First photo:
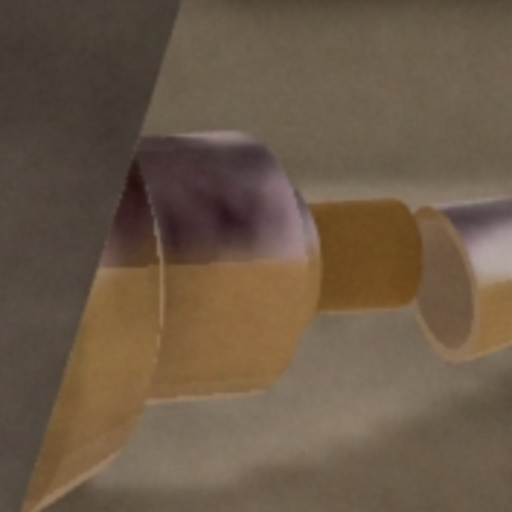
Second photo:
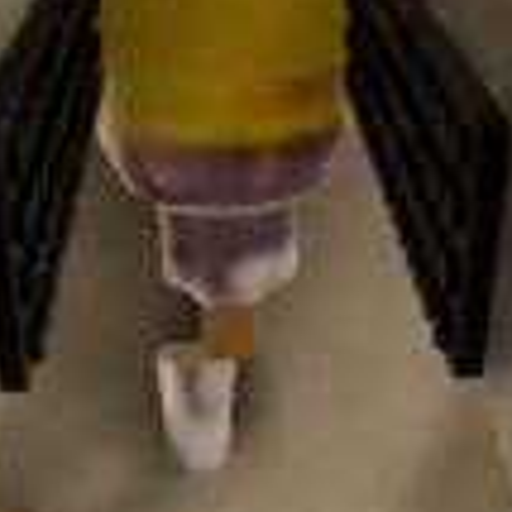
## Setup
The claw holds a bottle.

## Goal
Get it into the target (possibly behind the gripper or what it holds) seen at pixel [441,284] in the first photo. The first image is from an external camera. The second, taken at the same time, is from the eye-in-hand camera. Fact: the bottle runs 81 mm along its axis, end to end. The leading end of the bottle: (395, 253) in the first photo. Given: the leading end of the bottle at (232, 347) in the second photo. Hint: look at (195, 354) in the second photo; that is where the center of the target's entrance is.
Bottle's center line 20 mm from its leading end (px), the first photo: (131, 271)
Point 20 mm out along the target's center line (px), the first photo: (171, 348)
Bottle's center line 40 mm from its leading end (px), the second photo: (222, 59)
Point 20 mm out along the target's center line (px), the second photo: (191, 210)
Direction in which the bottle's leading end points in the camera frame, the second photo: [0.02, 0.94, 0.33]
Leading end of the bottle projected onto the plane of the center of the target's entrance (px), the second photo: (232, 353)
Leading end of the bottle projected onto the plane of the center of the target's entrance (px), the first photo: (405, 251)
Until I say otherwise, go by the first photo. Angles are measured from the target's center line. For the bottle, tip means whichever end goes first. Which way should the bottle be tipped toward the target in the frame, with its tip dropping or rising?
rising
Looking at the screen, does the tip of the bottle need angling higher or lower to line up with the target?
Higher
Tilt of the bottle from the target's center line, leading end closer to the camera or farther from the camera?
Farther
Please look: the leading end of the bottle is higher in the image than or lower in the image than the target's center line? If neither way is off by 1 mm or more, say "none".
Higher
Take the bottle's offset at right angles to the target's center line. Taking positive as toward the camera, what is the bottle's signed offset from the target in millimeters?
-4.3 mm
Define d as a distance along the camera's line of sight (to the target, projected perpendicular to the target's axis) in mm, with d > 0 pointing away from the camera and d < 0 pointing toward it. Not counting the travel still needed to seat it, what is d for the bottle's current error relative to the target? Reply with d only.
4.3
